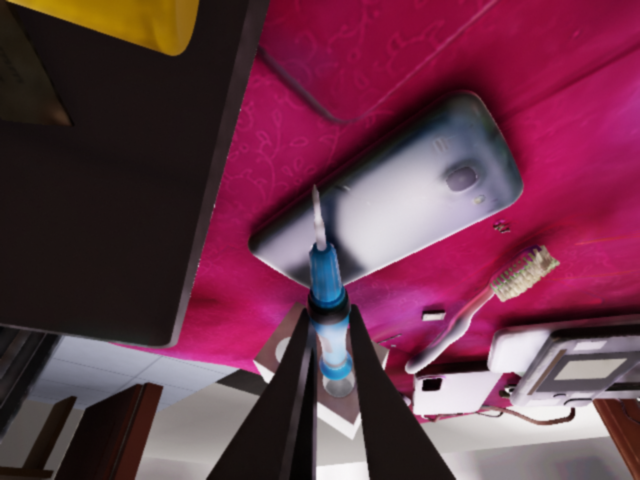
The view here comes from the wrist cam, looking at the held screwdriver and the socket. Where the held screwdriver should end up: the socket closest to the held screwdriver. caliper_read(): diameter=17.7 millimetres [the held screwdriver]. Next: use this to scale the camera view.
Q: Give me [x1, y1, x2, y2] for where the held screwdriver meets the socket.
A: [280, 310, 400, 430]
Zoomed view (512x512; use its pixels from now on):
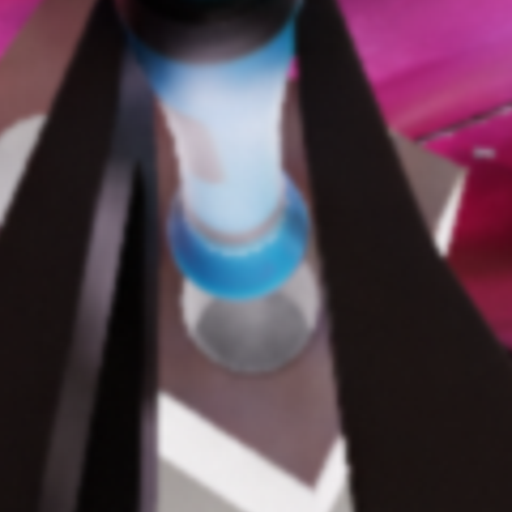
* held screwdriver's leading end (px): (238, 229)
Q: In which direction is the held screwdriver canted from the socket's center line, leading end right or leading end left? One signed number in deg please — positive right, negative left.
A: 1
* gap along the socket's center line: 21 mm
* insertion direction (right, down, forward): [0.06, 0.67, 0.74]
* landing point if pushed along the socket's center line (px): (242, 284)
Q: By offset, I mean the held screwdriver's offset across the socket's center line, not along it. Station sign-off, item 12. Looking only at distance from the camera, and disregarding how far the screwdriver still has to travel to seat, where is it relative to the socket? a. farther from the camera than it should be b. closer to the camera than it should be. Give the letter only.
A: a
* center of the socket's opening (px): (250, 299)
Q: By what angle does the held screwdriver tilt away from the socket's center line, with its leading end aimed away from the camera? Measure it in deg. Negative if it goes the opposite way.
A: 0
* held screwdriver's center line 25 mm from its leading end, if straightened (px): (232, 146)
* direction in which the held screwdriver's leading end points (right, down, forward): [0.08, 0.66, 0.75]
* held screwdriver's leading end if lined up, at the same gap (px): (247, 244)
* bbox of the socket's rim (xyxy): [182, 231, 318, 372]
